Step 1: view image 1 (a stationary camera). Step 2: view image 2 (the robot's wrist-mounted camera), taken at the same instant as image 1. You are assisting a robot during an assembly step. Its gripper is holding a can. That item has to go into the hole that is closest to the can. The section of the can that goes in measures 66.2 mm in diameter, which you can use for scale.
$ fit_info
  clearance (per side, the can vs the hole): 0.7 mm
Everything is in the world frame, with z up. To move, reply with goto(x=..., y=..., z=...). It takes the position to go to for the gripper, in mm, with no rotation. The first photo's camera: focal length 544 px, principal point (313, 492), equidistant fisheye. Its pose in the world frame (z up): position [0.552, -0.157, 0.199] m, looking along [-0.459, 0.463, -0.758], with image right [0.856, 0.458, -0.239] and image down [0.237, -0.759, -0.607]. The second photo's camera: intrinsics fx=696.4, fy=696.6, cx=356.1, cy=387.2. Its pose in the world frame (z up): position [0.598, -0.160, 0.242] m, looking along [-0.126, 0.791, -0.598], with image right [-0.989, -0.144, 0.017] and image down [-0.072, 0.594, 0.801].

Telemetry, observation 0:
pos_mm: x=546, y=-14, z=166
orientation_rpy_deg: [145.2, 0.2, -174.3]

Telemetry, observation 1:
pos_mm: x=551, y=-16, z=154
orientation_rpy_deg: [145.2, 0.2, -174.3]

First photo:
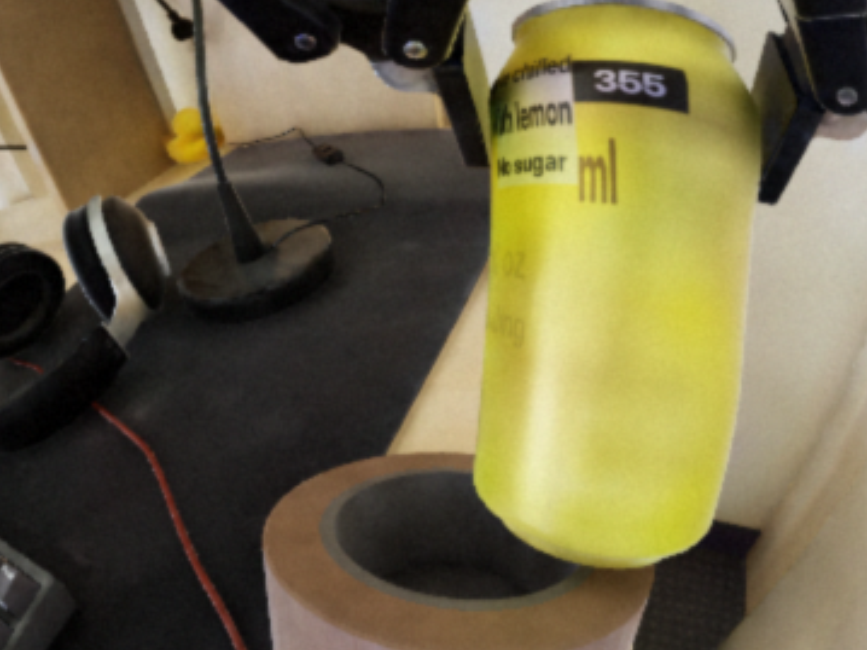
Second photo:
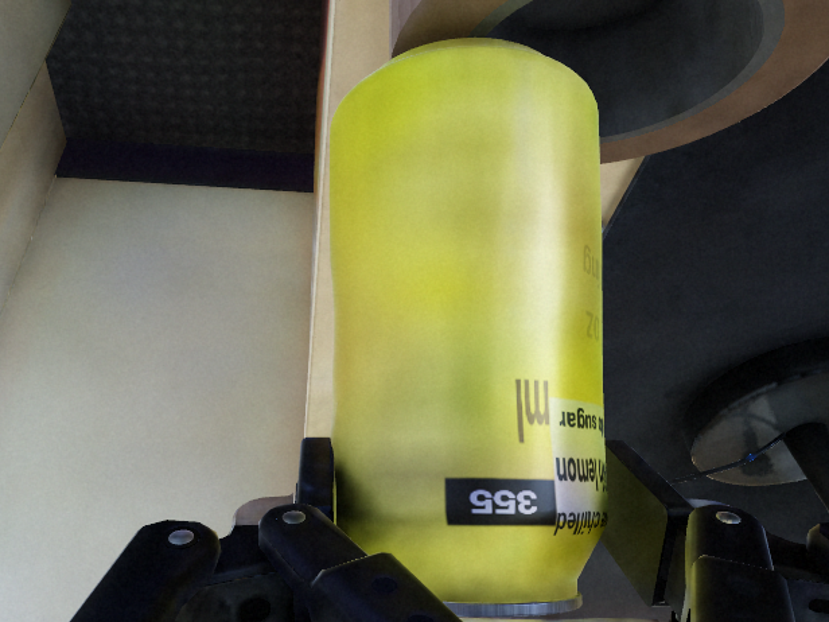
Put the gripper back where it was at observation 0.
goto(x=546, y=-14, z=166)
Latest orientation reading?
[145.2, 0.2, -174.3]
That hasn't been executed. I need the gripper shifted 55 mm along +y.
goto(x=551, y=39, z=154)
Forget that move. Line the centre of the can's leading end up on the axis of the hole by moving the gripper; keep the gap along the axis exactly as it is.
goto(x=519, y=-29, z=159)
